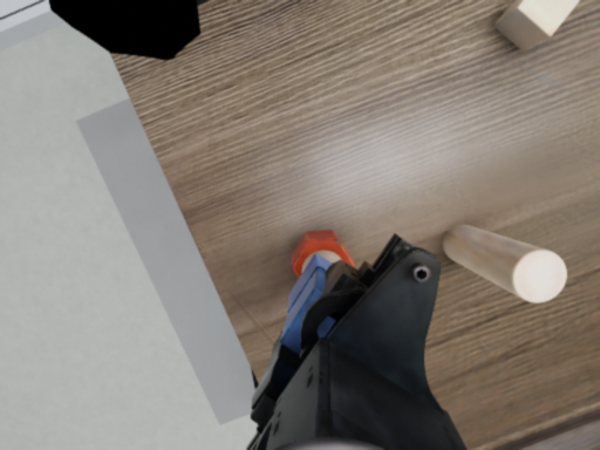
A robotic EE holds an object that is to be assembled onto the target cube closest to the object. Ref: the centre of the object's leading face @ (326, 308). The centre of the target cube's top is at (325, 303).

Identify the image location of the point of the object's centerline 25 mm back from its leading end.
(326, 329)

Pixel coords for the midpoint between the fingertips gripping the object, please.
(326, 313)

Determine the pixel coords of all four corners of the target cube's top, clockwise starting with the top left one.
(317, 264), (365, 293), (333, 341), (286, 313)

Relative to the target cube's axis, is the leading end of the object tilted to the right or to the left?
Right

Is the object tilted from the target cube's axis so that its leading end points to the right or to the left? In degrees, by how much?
Right, 4.3 deg

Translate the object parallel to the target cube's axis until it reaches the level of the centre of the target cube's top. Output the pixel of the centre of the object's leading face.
(325, 306)

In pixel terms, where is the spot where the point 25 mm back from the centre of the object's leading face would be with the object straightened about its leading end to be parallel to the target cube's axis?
(330, 329)

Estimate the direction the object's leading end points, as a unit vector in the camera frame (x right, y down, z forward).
[0.07, -0.12, 0.99]

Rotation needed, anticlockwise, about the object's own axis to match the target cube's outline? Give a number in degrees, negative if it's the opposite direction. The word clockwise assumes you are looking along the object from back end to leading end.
0.2

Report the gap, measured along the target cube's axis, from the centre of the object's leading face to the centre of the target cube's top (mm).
3 mm

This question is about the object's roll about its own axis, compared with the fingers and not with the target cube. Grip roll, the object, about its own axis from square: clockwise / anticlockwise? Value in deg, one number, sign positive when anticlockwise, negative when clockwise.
0.5

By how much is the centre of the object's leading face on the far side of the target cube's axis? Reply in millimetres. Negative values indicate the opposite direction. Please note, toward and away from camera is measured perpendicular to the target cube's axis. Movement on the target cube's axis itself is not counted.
2

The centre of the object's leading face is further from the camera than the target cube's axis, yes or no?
Yes

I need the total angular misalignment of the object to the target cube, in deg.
4.6 deg
